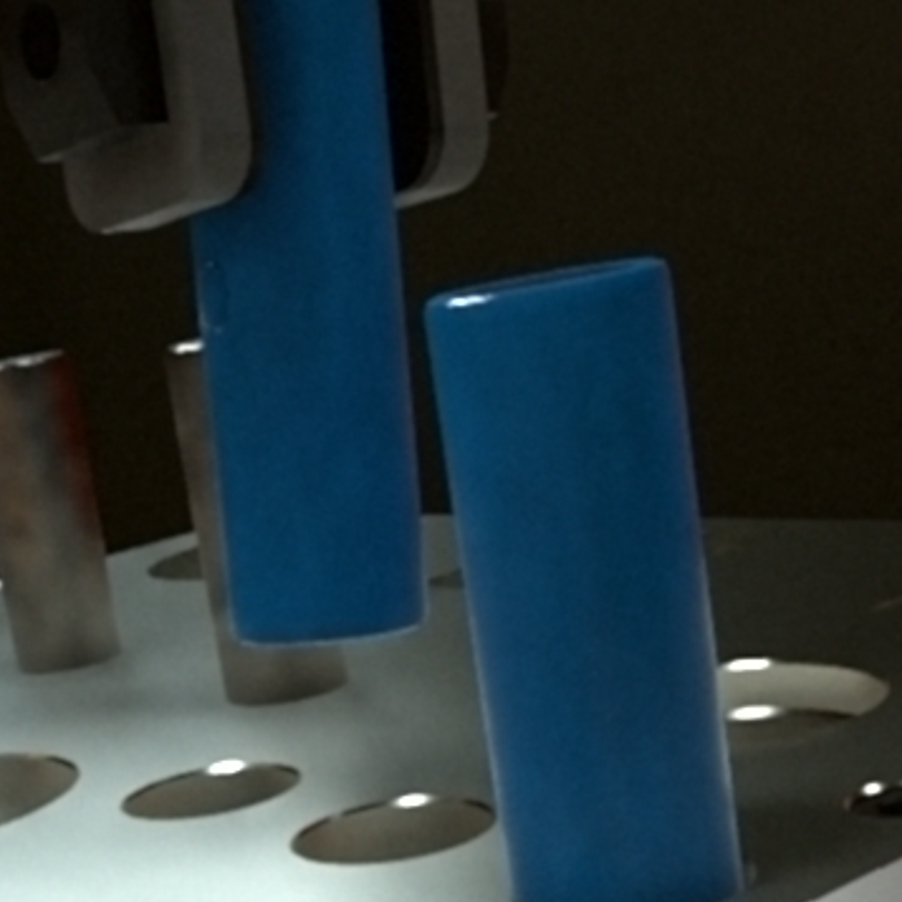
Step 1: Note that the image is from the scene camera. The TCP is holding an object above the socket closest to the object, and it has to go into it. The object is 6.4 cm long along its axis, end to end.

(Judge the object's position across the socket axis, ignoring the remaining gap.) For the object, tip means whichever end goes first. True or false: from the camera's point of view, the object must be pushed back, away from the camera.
False

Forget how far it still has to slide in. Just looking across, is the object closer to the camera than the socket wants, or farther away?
farther away

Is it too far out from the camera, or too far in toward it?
Too far out from the camera, 2.9 mm.

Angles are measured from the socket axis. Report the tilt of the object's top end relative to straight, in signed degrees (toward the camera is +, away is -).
-5°

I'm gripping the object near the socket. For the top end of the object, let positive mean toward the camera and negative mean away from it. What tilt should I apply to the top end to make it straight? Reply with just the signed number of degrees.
5

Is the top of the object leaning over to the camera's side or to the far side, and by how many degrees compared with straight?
To the far side, 5 degrees.

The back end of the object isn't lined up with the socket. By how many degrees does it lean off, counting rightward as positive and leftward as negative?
+4°

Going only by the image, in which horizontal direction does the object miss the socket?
Leftward

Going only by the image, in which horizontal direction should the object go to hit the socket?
Rightward

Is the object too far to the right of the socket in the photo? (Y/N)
N
